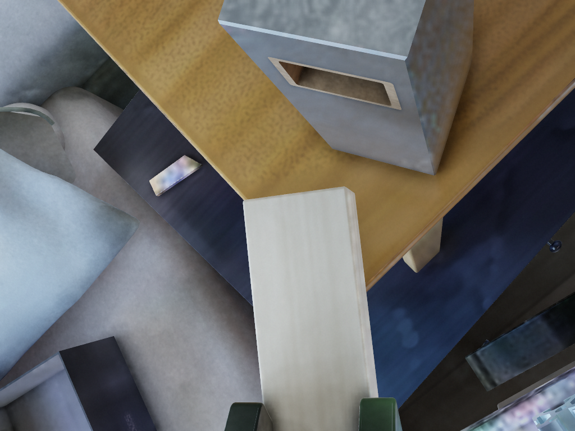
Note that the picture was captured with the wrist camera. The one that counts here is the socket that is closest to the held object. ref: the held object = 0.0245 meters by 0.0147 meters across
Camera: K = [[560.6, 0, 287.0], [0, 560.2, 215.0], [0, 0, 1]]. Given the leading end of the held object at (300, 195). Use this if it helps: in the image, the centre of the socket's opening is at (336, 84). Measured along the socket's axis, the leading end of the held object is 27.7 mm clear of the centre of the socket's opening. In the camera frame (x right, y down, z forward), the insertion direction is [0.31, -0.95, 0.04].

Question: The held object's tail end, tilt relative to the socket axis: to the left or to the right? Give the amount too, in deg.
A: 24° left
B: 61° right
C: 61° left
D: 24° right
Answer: D
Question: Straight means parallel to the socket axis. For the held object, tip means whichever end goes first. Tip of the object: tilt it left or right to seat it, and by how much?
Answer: Right by 24°
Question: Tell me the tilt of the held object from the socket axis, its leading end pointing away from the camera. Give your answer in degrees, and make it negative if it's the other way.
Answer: 3
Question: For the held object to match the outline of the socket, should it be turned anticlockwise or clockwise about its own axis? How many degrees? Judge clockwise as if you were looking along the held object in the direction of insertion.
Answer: anticlockwise, 4°
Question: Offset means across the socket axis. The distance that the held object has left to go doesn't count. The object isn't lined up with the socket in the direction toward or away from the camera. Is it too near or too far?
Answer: Too far
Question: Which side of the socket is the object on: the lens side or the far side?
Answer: the far side
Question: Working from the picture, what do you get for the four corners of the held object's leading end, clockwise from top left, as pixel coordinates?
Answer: (241, 199), (346, 185), (354, 191), (260, 204)
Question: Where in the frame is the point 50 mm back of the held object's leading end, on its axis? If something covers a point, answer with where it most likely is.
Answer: (323, 408)
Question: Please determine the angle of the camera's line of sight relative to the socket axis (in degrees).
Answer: 74°
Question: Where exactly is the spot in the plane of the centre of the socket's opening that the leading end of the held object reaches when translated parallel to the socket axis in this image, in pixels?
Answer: (335, 86)
